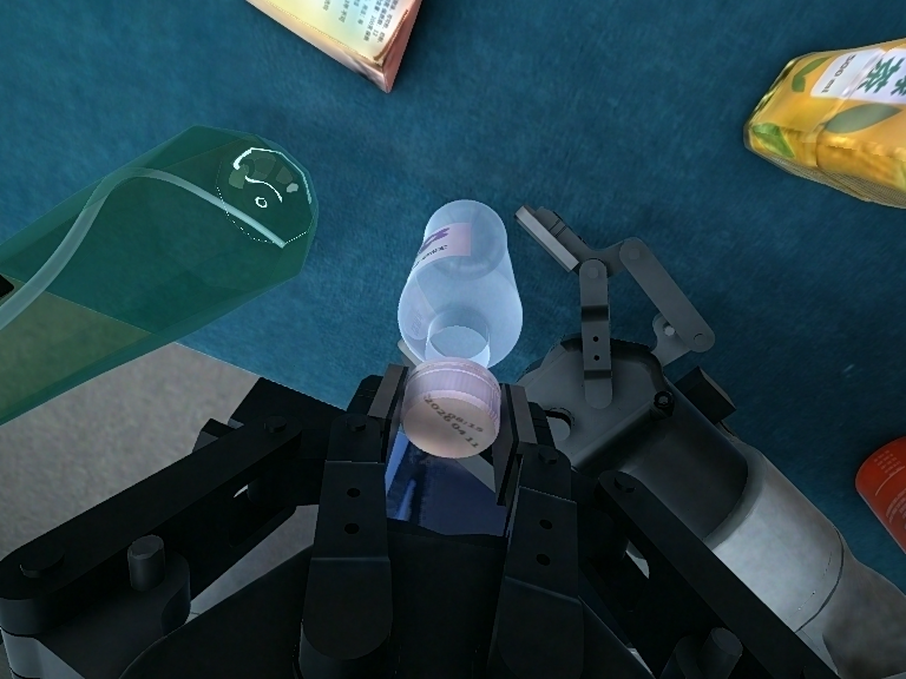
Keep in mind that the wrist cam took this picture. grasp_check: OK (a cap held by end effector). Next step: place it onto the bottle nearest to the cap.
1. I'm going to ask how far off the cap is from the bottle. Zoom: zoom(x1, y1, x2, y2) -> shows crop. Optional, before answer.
zoom(390, 280, 560, 450)
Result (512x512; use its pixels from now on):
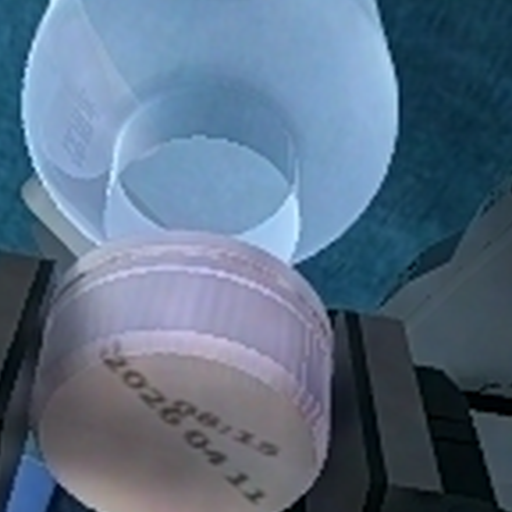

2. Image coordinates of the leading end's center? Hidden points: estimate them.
[188, 335]

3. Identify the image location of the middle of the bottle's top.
[201, 223]

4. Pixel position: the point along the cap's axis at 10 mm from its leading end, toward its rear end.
[180, 401]

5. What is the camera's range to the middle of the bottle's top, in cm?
18.5 cm

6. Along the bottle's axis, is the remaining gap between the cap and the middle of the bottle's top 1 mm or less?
No

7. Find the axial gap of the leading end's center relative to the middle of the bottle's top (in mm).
22.5 mm

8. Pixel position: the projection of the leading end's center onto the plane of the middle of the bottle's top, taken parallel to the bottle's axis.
[199, 234]

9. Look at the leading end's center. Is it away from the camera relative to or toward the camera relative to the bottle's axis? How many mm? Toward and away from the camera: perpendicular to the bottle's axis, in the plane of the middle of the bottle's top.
Away, 1.7 mm

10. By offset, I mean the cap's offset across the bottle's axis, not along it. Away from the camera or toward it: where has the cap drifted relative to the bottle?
Away from it

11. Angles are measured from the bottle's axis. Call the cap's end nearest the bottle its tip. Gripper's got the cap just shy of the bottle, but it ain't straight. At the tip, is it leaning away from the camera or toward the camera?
Toward

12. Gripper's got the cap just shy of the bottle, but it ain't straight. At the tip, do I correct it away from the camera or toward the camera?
Away
